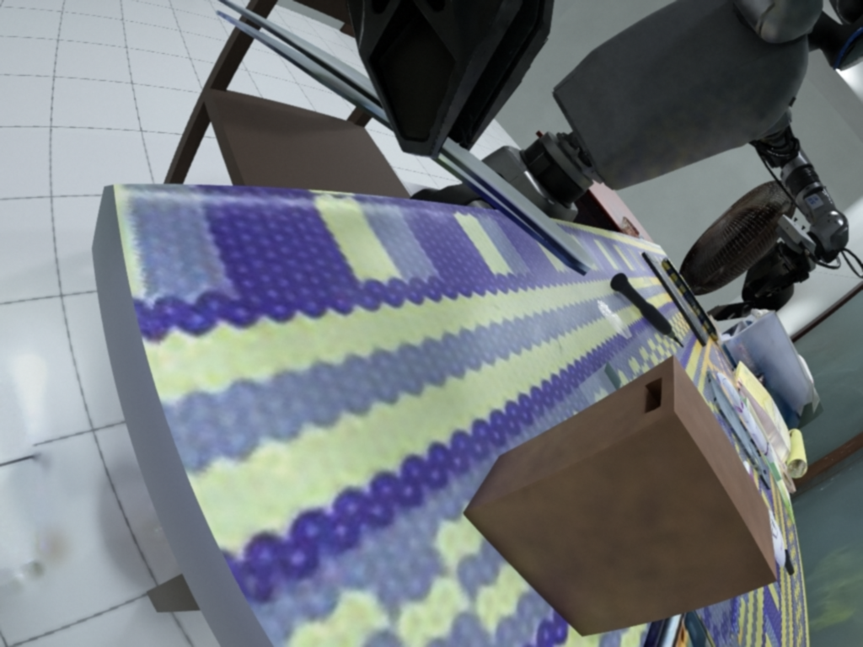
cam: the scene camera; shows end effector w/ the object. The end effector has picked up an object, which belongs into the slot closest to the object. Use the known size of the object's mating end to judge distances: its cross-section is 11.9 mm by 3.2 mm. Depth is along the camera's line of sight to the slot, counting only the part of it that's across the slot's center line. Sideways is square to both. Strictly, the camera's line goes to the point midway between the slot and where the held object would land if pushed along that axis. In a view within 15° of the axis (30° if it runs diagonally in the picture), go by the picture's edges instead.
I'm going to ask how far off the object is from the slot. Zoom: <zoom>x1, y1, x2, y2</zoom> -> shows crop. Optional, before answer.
<zoom>343, 0, 863, 520</zoom>
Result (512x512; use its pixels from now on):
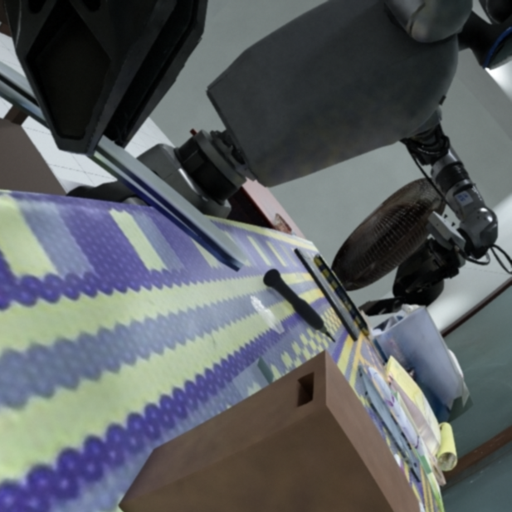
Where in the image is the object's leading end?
(242, 264)
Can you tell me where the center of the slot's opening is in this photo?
(304, 389)
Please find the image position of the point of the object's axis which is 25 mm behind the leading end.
(137, 176)
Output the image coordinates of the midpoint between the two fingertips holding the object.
(92, 154)
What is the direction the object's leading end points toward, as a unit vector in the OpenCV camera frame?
[0.74, 0.66, -0.12]
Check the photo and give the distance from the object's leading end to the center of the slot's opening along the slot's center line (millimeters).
29.1 mm
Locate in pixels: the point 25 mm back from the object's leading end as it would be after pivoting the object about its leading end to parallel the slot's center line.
(151, 159)
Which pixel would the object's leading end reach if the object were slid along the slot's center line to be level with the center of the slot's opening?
(332, 387)
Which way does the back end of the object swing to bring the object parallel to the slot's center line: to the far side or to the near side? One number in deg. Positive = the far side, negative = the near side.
-1.3
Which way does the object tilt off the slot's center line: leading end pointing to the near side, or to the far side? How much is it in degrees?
near side, 1.3 degrees
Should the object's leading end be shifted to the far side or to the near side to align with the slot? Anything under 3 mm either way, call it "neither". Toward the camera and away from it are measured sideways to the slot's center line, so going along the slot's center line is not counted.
far side
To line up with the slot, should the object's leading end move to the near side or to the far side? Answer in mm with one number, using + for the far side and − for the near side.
8.0
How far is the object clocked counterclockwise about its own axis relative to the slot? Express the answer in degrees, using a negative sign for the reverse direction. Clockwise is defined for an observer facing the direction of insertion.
2.1
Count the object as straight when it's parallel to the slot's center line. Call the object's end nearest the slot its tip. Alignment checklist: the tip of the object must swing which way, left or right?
left
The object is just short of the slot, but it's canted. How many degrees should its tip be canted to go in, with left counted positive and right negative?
+9.4°
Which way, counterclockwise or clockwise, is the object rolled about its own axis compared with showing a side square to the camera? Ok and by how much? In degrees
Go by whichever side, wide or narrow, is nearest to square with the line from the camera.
clockwise, 13.5 degrees
